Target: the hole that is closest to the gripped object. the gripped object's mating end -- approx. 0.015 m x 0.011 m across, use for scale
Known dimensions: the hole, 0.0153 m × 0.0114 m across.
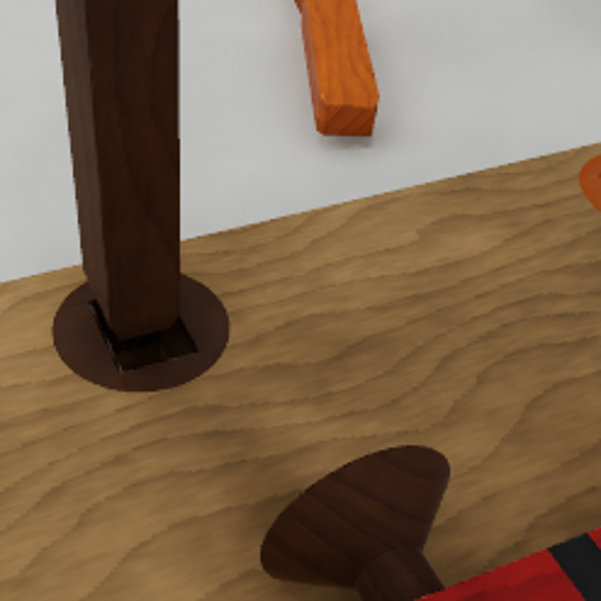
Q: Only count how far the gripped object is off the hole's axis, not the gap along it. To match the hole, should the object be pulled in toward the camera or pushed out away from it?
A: Pulled in

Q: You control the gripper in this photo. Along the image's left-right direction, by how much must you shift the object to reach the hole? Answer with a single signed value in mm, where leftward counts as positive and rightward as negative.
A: -1.4 mm

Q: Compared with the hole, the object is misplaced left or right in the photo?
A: Left

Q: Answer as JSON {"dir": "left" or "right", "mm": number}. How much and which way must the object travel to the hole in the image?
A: {"dir": "right", "mm": 1.4}

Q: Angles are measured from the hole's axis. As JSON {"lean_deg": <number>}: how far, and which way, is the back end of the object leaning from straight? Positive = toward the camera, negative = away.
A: {"lean_deg": -2}
